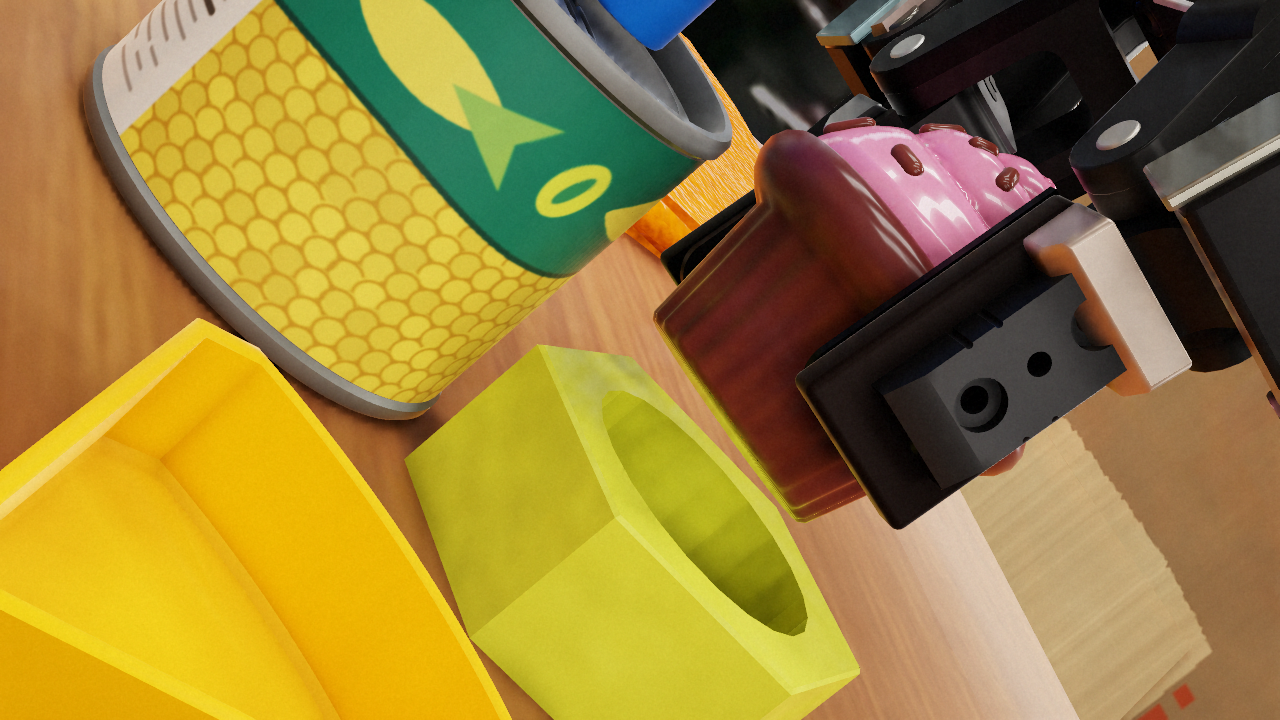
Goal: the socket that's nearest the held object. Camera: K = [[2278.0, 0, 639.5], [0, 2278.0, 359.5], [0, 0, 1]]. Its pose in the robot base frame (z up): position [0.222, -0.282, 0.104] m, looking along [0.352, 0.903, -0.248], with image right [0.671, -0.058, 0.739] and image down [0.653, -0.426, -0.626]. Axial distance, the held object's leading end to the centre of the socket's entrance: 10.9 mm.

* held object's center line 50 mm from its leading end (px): (1042, 194)
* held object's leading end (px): (724, 420)
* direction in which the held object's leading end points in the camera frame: [-0.82, 0.58, -0.03]

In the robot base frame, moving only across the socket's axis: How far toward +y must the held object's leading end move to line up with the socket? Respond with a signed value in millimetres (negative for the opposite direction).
1.8
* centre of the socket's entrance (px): (706, 510)

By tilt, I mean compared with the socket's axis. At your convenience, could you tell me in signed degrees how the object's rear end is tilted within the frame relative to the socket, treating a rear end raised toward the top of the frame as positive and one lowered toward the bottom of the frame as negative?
-4°

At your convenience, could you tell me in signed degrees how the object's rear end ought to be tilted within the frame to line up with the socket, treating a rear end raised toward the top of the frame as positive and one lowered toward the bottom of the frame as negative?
+4°

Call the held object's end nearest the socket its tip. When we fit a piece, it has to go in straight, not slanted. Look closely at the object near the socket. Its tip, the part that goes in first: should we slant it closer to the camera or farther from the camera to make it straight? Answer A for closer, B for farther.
B

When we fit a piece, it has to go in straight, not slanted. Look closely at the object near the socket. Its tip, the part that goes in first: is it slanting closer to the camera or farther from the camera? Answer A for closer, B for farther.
A

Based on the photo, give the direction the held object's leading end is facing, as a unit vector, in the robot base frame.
[-0.18, -0.23, -0.96]

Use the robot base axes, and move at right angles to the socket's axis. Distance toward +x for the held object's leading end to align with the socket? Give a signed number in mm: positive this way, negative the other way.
9.0

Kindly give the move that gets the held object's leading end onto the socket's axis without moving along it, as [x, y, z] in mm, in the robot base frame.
[9.0, 1.8, 0.0]
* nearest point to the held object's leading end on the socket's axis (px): (769, 459)

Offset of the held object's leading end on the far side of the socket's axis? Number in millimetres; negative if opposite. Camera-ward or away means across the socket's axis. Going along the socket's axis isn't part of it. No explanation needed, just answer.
-5.4

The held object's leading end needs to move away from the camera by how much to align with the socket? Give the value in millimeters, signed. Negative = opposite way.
5.4

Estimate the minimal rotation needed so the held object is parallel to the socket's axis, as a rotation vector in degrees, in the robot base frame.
[13, -11, 0]
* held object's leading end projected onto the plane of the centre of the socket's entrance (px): (660, 473)
